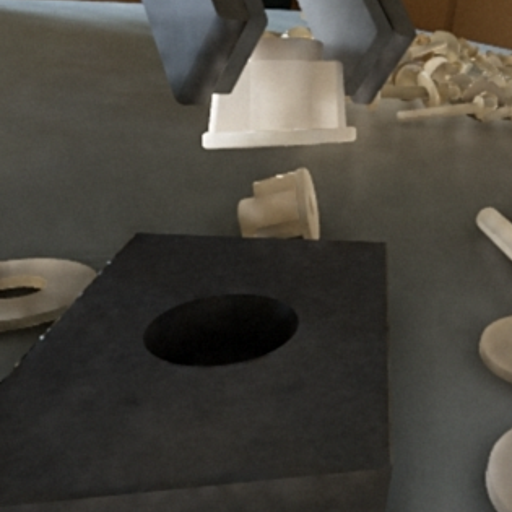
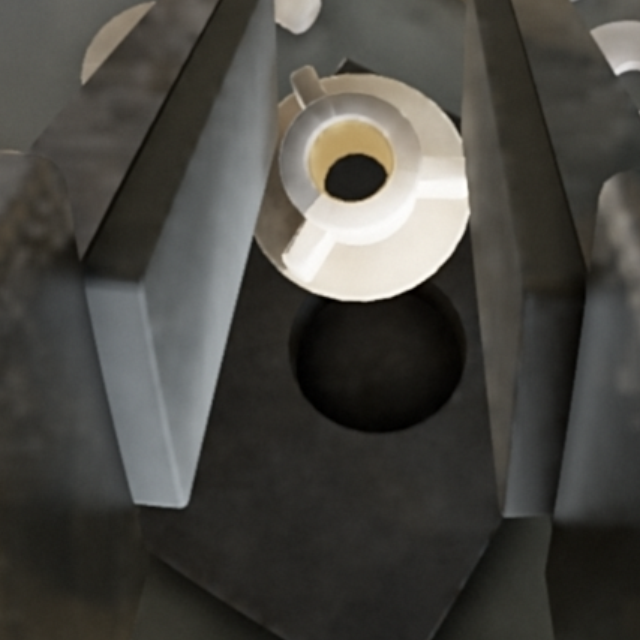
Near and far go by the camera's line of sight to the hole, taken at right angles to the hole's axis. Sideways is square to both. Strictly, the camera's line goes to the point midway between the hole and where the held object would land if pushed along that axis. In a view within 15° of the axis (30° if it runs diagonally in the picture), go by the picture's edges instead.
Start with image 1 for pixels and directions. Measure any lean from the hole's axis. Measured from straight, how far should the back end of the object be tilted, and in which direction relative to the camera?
15°, toward the camera

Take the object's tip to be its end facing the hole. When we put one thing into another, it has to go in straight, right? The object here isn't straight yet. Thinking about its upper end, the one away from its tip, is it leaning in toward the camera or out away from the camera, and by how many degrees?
Out away from the camera, 15 degrees.

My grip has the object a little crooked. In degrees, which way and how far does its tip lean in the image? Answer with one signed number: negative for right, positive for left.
-7°

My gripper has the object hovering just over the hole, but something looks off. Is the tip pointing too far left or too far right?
Too far right.

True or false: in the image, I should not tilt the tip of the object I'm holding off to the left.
False

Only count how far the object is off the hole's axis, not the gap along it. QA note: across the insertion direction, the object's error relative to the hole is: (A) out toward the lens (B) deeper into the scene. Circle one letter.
A

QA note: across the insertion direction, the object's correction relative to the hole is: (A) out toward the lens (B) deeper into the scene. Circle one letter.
B

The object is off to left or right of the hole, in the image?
Right

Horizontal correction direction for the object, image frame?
left

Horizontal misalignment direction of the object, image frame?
right
